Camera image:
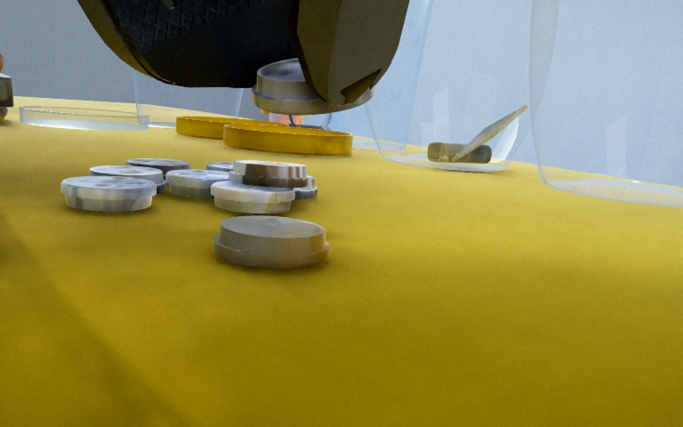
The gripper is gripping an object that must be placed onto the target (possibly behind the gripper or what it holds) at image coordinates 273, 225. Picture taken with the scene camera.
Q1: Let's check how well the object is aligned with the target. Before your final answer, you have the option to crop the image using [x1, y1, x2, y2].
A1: [140, 0, 470, 330]
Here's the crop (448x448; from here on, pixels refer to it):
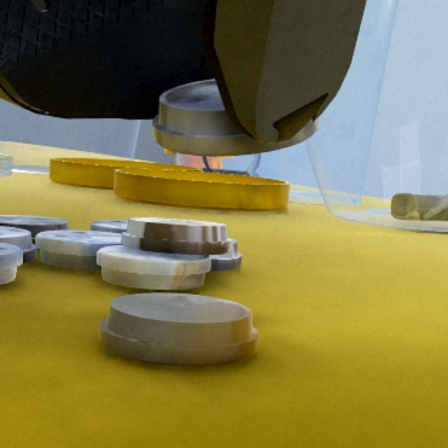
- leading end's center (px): [237, 133]
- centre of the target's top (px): [181, 306]
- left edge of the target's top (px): [108, 301]
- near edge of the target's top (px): [178, 321]
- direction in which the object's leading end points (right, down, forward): [0.06, 0.90, 0.42]
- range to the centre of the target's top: 14.5 cm
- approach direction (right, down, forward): [-0.08, 0.98, 0.17]
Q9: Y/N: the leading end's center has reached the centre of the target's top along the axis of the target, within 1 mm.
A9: no
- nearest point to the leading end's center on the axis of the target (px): [191, 129]
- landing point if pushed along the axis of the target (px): [224, 309]
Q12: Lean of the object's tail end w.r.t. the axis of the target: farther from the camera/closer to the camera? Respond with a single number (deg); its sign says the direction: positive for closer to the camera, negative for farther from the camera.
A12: 15
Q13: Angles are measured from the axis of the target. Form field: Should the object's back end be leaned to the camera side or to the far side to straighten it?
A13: The back end should be leaned 15° to the far side.
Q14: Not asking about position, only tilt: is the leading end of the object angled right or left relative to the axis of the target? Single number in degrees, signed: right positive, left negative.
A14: 9
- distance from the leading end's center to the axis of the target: 7.1 mm
